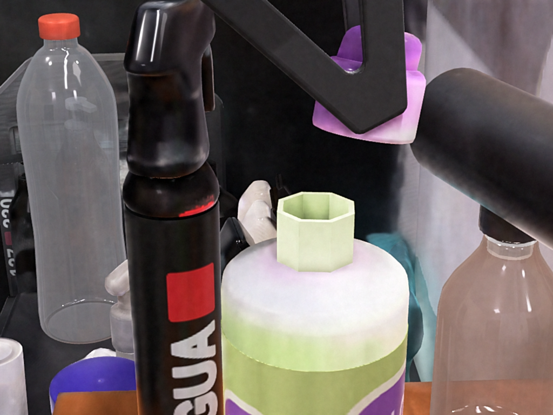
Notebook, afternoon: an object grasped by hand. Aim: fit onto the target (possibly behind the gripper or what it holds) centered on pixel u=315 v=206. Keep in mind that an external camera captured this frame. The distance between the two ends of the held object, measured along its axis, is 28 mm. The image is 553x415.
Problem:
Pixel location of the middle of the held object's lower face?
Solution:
[362, 133]
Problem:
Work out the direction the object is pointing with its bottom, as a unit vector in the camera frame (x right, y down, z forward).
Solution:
[-0.17, 0.96, 0.21]
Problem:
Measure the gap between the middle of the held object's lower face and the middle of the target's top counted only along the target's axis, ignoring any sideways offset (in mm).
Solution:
21 mm
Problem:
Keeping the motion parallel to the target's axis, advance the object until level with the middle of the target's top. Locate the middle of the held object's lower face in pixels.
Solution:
[359, 204]
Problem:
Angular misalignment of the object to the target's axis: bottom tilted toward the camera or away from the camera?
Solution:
toward
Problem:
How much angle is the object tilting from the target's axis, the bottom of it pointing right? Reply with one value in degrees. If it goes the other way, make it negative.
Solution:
-9
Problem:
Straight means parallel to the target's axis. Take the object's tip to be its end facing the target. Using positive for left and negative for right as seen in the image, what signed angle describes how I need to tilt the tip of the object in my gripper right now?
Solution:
-9°
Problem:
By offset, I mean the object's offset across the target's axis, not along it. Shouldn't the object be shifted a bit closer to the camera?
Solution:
Yes
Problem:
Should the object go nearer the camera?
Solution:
Yes
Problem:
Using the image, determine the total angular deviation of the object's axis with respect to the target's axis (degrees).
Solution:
15 deg
